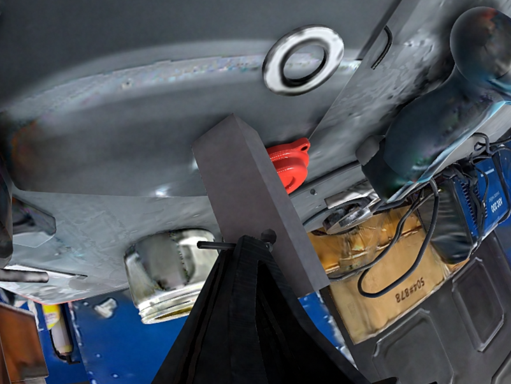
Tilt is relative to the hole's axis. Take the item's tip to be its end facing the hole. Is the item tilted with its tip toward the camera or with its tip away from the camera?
It's tilted 12° with its tip toward the camera.
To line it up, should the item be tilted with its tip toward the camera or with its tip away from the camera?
Tilt it 12° with its tip away from the camera.
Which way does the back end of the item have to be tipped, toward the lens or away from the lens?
Toward the lens
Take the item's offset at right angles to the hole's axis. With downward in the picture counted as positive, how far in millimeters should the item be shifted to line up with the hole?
-4.2 mm
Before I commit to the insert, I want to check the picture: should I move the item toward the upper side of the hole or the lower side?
Move it toward the upper side in the picture.
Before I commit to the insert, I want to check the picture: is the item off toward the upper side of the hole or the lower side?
It's off toward the lower side in the picture.
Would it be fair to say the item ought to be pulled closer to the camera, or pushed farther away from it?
pushed
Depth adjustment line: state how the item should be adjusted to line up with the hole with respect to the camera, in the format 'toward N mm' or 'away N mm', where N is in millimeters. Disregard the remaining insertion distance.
away 1.8 mm
